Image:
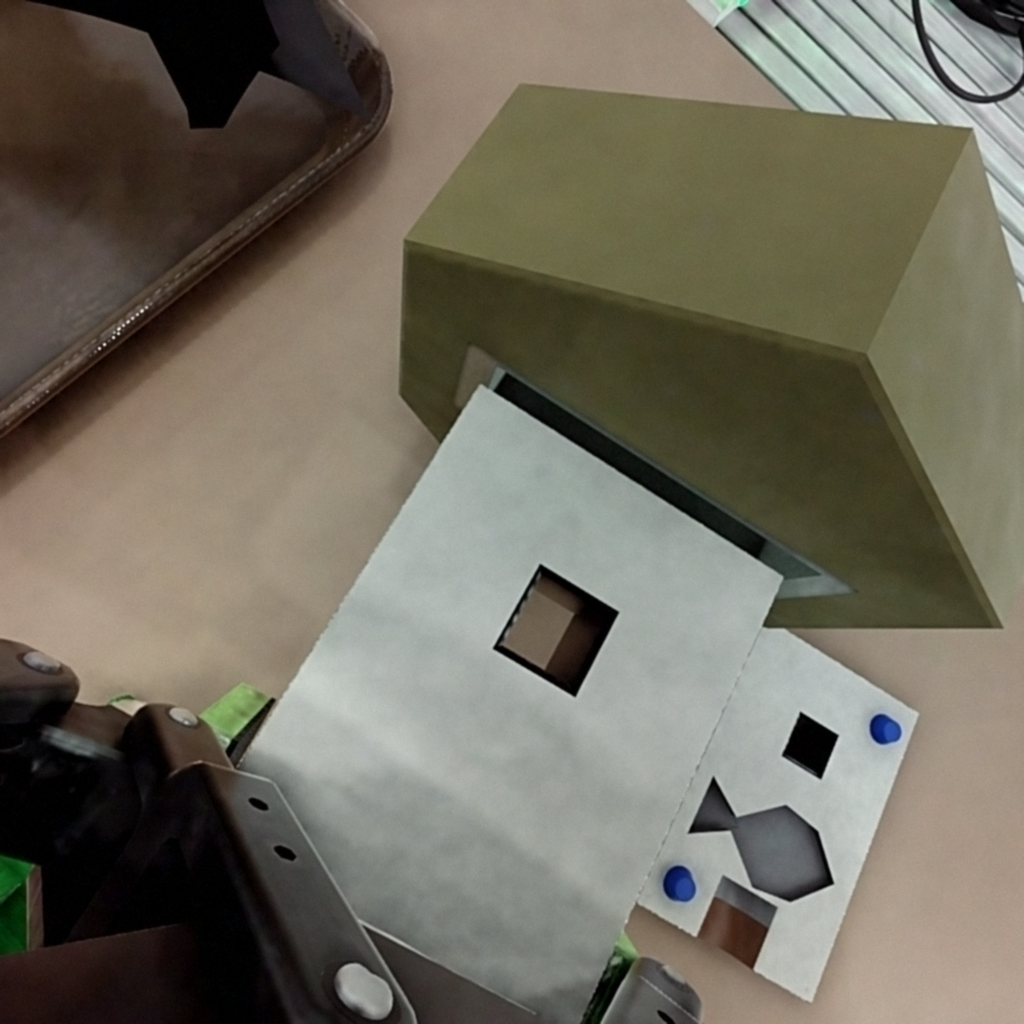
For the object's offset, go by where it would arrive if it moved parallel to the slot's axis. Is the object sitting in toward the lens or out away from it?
in

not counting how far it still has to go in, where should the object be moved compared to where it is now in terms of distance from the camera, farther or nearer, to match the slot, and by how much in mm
farther, 3.9 mm

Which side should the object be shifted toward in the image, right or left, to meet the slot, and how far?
Right, 3.1 mm

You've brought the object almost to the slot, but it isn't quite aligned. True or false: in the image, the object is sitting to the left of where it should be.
True

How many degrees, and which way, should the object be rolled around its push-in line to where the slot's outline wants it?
2° counterclockwise.

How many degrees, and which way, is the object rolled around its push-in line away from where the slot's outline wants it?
2° clockwise.

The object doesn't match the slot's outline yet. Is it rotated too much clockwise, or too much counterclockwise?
It's rotated too much clockwise.
